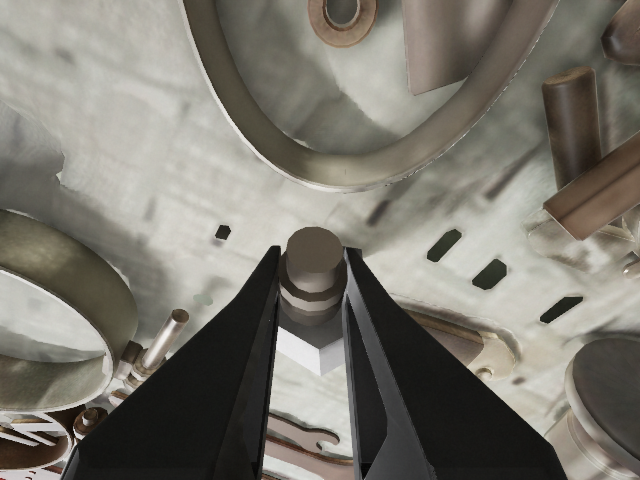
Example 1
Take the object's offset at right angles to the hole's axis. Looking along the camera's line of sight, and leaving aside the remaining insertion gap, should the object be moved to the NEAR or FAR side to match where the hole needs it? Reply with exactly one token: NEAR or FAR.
FAR

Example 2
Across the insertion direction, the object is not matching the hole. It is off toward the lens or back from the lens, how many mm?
Toward the lens, 2 mm.

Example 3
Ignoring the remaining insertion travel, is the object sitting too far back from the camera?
No.

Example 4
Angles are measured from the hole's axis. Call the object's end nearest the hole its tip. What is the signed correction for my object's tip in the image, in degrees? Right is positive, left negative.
5°

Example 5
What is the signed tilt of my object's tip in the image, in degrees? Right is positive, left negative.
-5°

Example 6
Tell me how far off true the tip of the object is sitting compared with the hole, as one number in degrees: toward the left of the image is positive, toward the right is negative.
5°

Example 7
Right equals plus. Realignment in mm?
3 mm

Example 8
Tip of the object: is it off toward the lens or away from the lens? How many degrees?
Away from the lens, 6°
